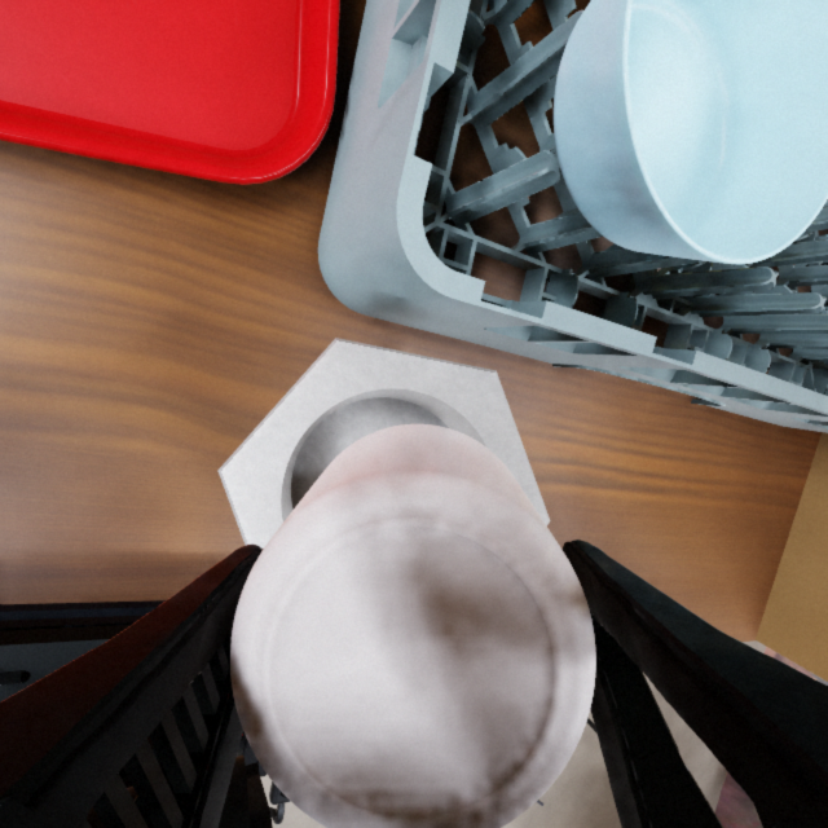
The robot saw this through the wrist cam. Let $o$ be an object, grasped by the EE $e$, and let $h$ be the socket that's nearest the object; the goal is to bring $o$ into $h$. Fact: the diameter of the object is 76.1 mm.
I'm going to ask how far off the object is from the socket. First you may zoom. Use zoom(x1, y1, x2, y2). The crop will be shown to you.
zoom(180, 250, 690, 760)
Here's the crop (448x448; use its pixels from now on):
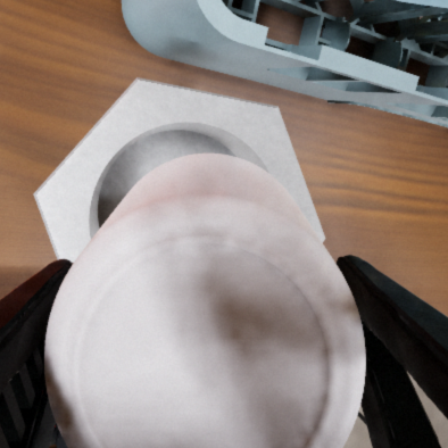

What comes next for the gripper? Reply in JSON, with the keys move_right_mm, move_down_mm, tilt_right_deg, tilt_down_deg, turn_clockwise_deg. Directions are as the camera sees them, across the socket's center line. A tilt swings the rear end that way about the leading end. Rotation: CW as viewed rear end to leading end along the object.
{"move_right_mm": -5.5, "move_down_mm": -11.7, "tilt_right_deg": 11, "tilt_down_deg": 0, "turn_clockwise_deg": 0}
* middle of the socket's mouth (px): [188, 217]
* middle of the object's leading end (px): [208, 254]
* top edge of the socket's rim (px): [188, 122]
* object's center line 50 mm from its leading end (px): [206, 298]
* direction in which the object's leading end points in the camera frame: [0.01, 0.05, 1.00]
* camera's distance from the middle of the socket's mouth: 16.9 cm
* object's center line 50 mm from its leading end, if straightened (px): [243, 297]
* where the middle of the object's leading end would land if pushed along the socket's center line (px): [201, 245]
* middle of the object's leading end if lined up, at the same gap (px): [193, 223]
